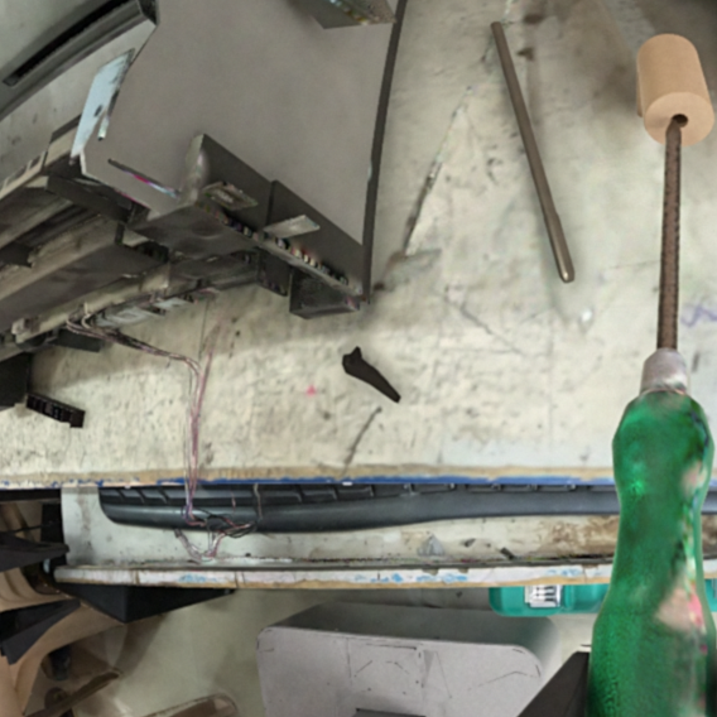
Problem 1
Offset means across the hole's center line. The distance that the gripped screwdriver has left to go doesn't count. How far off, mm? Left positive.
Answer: 1.7 mm
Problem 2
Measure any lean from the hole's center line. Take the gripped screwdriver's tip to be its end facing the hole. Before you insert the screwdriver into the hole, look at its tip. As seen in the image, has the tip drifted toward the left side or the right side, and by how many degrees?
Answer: The right side, 6 degrees
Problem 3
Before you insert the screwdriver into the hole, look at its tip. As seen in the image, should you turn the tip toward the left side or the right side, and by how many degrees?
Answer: The left side, 6 degrees
